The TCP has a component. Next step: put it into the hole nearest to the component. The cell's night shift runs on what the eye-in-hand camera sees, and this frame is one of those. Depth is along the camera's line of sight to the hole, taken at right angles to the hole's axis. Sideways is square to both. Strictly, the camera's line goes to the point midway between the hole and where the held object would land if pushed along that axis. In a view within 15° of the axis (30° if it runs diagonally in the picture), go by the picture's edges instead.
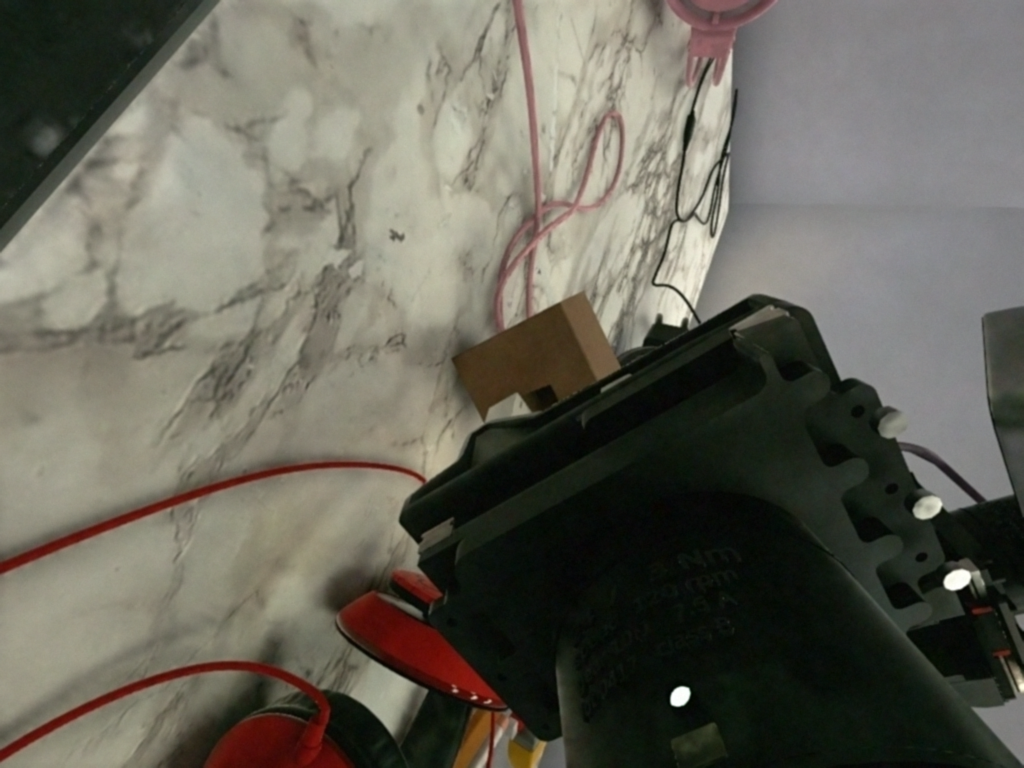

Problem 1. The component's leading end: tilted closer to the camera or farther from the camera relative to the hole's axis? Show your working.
Leading end at (521, 424)
10 mm back along its center line: (519, 435)
If it were straight, that would be at (510, 433)
The difference has a component of 4.5 px closer to the camera
At about 1.65 px/mm, that's 4.5 / 1.65 = 2.7 mm
Its tail end leans asin(2.7 / 10) = 16° that way, so its leading end points farther from the camera
So: farther
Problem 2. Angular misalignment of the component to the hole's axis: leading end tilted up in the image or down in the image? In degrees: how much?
19° up
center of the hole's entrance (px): (550, 421)
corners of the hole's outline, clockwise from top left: (519, 396), (550, 384), (581, 446), (549, 455)
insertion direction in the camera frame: [0.52, -0.34, 0.78]
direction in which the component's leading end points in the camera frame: [0.11, -0.41, 0.91]
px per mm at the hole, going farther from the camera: 1.6
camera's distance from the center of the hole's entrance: 24.8 cm
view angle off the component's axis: 29°
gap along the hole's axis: 19.9 mm
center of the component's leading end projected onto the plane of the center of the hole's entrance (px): (541, 408)
